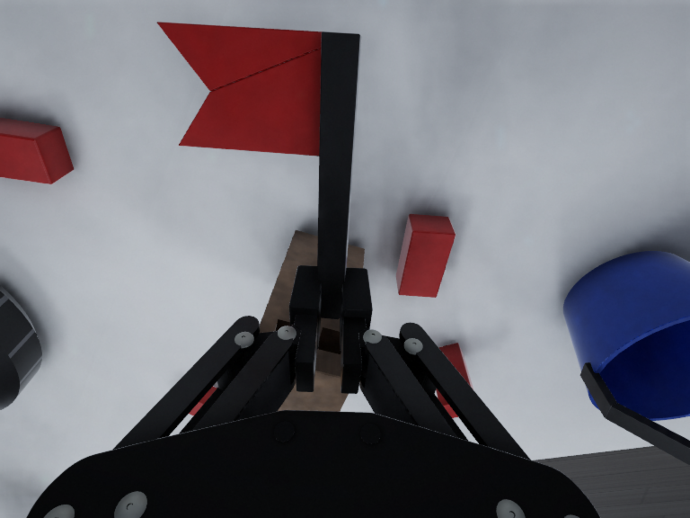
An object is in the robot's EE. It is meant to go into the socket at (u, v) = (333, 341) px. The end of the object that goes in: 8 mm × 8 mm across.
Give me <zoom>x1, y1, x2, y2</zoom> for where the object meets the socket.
<zoom>200, 230, 390, 420</zoom>
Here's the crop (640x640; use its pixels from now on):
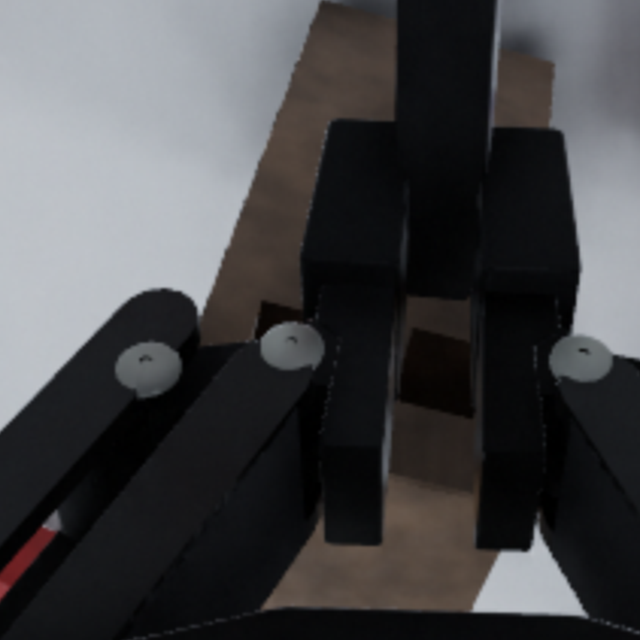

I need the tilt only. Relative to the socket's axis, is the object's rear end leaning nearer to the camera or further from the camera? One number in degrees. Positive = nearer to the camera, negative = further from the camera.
-4

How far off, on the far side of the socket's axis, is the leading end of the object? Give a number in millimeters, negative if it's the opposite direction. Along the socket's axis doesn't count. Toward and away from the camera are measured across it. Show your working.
Leading end at (439, 281), socket at (450, 374)
Gap along the axis ≈ 19.4 mm
Pushed straight in, it lands at (395, 406)
Its miss has a component of 49.5 px nearer to the camera
Scale that way ≈ 7.43 px/mm
Offset = 49.5 / 7.43 = 6.7 mm
Answer: -6.7

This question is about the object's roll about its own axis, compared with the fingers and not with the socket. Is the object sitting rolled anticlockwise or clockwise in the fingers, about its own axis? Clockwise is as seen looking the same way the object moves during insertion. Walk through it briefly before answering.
Across its leading end, its midline runs from (405, 277) to (473, 284)
Square in the fingers, that would run from (404, 279) to (473, 282)
So it's rolled about 5° clockwise
Answer: clockwise

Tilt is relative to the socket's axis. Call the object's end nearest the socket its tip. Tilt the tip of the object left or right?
Left

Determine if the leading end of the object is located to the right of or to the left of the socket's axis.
left

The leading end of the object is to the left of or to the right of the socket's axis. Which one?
left
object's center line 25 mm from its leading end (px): (449, 48)
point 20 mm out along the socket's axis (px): (498, 246)
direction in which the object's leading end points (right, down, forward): [-0.05, 0.86, 0.51]
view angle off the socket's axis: 41°
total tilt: 14°
